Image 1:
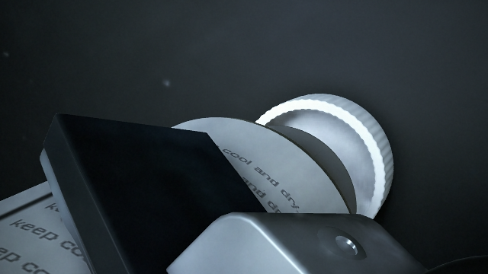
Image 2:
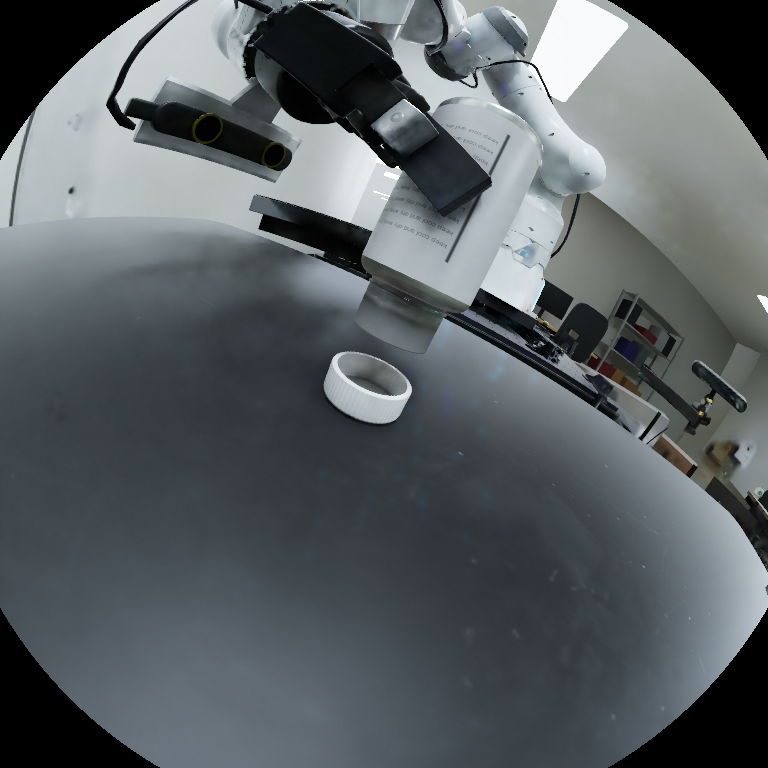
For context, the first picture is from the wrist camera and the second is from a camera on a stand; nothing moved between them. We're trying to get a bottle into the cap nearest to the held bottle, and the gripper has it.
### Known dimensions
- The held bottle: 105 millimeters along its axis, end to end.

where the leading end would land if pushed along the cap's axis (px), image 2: (373,372)
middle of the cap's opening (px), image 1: (308,174)
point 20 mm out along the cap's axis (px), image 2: (390,335)
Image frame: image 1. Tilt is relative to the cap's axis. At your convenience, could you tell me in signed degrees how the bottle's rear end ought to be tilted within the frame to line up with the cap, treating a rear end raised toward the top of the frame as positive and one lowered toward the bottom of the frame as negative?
+4°
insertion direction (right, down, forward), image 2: [-0.38, 0.81, 0.43]
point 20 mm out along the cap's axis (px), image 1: (282,195)
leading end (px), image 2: (390,334)
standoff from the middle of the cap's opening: 20.4 mm
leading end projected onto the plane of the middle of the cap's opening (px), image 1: (308,177)
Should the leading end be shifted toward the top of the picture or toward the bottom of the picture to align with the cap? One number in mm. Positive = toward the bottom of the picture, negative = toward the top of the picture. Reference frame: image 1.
-0.7
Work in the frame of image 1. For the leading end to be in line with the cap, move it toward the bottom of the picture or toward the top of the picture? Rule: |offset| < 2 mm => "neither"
neither
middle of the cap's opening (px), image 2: (373,373)
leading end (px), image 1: (282,198)
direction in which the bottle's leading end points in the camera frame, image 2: [-0.41, 0.83, 0.37]
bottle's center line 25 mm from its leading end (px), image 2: (415,282)
